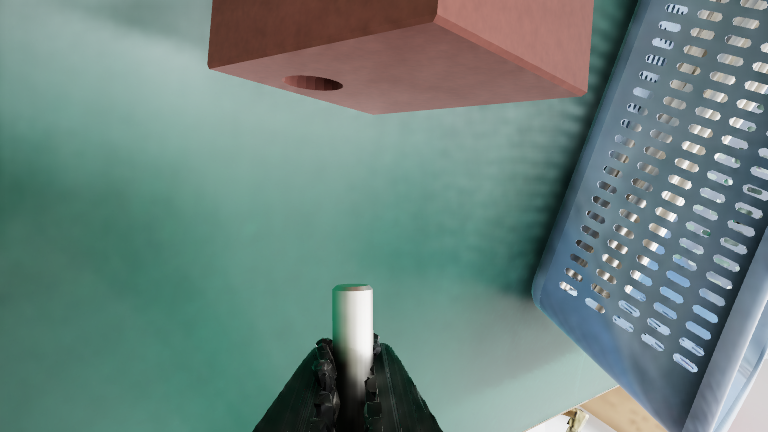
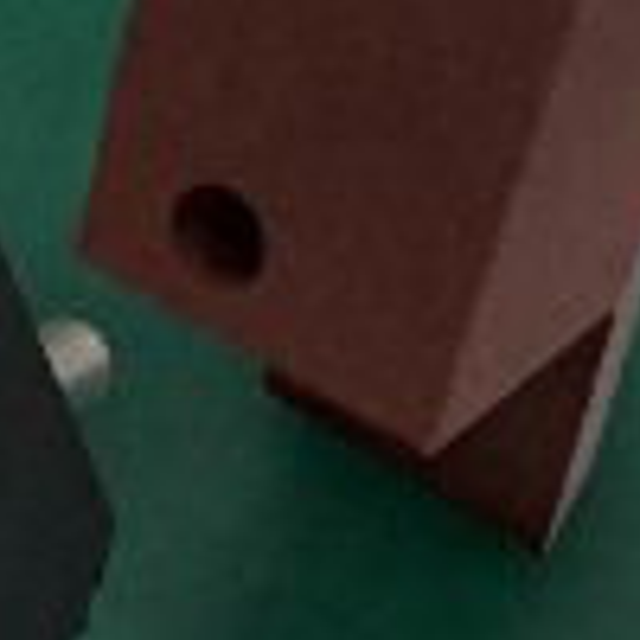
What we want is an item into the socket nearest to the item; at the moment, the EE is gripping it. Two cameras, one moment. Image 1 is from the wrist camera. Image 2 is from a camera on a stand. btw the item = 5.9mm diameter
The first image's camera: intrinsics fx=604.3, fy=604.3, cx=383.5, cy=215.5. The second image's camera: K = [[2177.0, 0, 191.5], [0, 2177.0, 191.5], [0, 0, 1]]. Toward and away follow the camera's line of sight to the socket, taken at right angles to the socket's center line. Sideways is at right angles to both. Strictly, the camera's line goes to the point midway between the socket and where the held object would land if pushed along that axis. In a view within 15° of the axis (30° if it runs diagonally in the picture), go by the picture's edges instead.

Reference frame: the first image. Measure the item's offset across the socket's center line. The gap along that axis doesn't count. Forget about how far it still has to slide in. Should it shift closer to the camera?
Yes

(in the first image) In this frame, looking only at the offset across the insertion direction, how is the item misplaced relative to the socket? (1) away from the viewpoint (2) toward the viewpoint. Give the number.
1

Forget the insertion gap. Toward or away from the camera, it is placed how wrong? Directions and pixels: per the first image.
Too far away from the camera

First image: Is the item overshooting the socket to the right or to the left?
right

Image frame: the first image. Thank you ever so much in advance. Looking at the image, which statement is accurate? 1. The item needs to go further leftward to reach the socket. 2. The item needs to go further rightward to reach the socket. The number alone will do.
1

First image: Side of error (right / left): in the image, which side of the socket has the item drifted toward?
Right

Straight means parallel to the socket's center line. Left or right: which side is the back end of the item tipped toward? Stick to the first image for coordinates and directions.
Right

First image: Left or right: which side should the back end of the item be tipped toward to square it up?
Left
